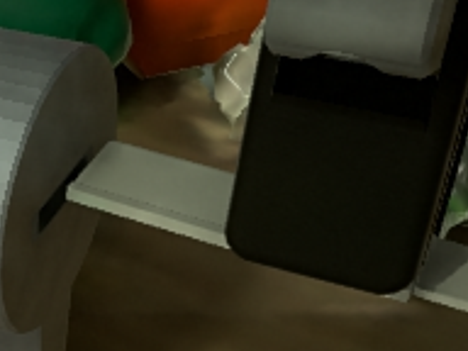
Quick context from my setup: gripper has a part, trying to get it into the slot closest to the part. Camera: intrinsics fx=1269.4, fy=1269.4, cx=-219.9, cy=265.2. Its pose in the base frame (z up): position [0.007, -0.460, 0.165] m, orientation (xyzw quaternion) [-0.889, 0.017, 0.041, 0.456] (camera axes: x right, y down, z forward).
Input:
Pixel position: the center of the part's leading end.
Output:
[88, 168]
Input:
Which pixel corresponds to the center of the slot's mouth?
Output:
[63, 192]
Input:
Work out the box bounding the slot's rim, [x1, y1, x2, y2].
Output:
[37, 150, 87, 237]
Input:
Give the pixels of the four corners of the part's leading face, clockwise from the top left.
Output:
[111, 137], [109, 150], [64, 201], [66, 187]
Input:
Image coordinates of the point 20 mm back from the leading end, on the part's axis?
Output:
[232, 210]
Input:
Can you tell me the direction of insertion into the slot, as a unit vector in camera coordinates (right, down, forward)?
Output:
[-0.83, -0.26, 0.49]
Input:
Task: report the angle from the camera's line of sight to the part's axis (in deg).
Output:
73.6°
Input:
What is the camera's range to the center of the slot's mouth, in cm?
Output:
18.4 cm
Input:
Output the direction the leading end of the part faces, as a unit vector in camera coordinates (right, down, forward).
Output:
[-0.83, -0.31, 0.47]
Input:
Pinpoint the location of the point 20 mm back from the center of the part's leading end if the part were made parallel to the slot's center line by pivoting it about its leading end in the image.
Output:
[234, 202]
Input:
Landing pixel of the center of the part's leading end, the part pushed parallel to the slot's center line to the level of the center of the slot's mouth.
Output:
[66, 163]
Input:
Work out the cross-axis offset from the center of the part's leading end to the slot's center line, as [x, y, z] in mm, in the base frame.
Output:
[-0.4, -0.6, -4.5]
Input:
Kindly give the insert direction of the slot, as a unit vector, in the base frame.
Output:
[-0.84, 0.54, 0.00]
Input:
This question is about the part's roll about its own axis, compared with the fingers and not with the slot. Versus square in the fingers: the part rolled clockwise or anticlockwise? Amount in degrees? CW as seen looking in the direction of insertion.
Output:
Anticlockwise, 13.0°
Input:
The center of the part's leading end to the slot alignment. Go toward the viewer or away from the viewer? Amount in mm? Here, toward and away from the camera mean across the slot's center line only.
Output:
Away, 2 mm
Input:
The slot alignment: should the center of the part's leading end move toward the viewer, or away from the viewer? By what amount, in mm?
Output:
Away, 2 mm
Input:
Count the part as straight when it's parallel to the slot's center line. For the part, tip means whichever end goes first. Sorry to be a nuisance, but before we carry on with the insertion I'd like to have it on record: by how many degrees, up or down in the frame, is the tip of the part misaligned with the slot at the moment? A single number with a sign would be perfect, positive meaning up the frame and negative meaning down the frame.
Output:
+3.0°
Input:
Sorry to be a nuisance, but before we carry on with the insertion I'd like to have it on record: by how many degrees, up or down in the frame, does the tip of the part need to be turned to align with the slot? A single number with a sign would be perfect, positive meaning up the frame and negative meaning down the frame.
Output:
-3.0°
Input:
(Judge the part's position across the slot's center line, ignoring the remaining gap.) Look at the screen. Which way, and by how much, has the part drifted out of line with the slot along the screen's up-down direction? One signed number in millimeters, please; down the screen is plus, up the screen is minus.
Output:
-4 mm
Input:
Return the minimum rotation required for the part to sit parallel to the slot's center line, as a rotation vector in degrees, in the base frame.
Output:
[-2, -2, 1]
